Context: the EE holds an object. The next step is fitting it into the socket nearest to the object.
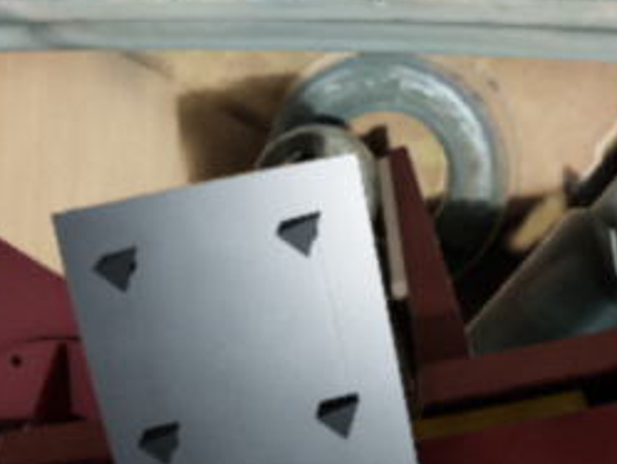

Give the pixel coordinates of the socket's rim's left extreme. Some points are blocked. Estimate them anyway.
(302, 177)
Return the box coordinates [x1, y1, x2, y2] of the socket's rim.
[302, 96, 462, 257]
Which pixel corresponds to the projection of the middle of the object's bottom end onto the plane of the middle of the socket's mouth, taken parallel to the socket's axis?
(339, 179)
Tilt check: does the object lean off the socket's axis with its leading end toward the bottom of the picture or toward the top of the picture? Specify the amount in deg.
Unclear from this view: somewhere between 29° up and 10° down. I'd look again from closer, or from another side.
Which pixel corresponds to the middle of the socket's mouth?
(382, 177)
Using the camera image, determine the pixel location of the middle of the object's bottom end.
(319, 187)
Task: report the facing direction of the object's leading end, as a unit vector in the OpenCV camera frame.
[0.14, -0.14, 0.98]
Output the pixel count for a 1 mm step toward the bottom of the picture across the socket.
4.9
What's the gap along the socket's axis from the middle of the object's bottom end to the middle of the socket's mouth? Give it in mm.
Can't tell exactly from nearly end-on: roughly 12 to 32 mm. A look from the side would help.
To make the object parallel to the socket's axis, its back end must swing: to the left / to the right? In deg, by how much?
Hard to tell from this view: probably between 14° left and 25° right. A closer look or another angle would help.
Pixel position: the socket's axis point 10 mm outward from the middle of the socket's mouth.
(376, 180)
